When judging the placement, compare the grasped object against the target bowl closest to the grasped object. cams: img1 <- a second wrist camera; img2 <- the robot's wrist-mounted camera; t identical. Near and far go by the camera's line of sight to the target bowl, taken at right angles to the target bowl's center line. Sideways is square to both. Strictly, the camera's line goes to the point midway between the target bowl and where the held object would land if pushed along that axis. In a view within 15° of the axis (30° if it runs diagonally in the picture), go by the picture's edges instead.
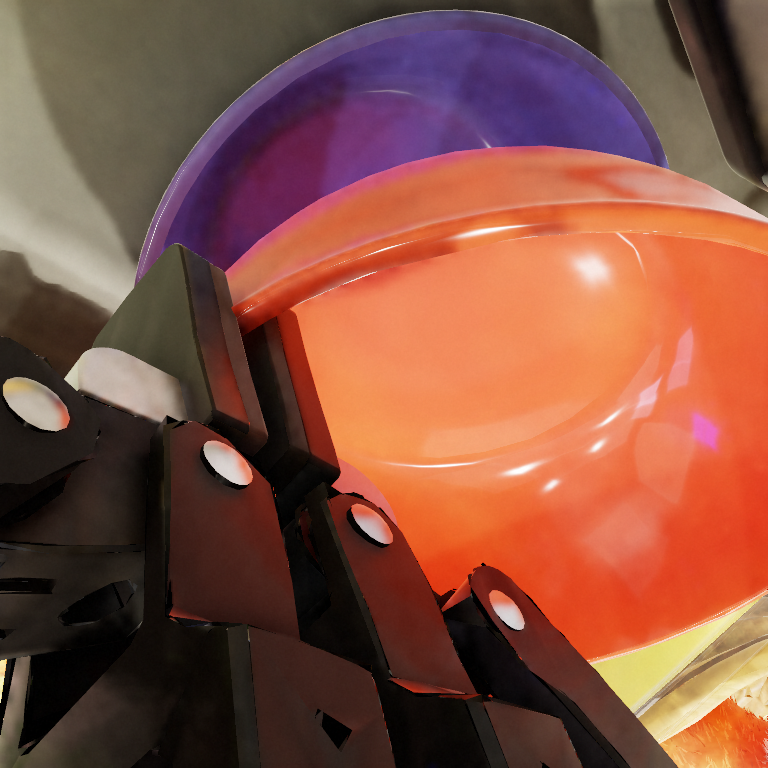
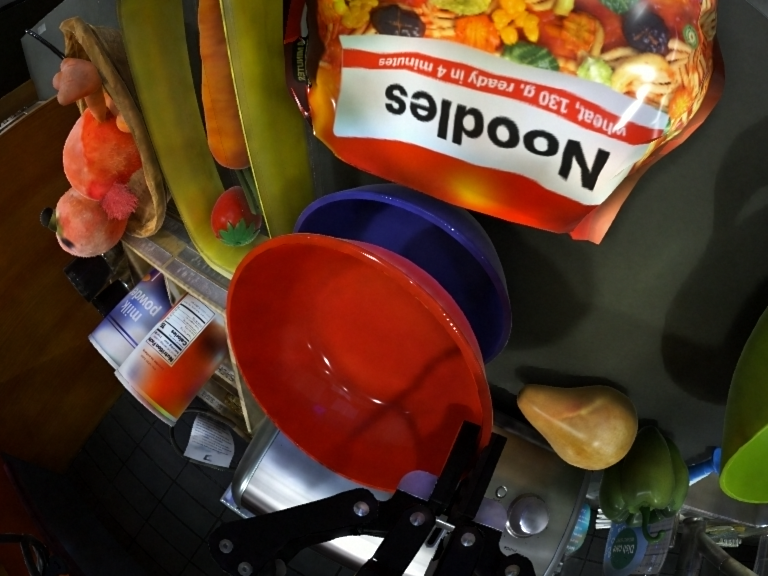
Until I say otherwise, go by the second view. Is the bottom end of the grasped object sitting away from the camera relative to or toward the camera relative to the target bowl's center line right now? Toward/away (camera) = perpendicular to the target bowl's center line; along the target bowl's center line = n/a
away

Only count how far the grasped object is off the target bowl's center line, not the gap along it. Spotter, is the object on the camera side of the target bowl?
No

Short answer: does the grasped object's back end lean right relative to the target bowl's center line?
no

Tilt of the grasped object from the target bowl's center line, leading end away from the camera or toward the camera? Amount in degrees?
20° away

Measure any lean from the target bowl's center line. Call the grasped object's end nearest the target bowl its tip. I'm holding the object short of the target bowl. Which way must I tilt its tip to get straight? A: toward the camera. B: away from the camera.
A

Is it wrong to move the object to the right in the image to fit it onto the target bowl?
Yes
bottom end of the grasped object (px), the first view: x=463, y=343
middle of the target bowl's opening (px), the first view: x=431, y=325
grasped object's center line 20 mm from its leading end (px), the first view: x=479, y=414
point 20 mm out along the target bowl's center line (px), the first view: x=465, y=364
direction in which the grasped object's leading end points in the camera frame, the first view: [-0.10, -0.75, 0.66]
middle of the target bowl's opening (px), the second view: x=389, y=301
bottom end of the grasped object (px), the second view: x=381, y=339
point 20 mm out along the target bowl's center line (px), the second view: x=372, y=326
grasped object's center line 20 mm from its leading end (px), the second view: x=362, y=359
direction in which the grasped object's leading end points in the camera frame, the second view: [0.46, -0.37, 0.80]
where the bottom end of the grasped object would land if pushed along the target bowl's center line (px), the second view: x=400, y=309
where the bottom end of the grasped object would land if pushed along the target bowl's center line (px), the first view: x=423, y=298

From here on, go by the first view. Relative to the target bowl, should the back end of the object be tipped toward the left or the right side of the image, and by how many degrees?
Toward the right side, 21 degrees

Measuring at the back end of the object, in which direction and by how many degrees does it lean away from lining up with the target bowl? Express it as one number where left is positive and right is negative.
+21°
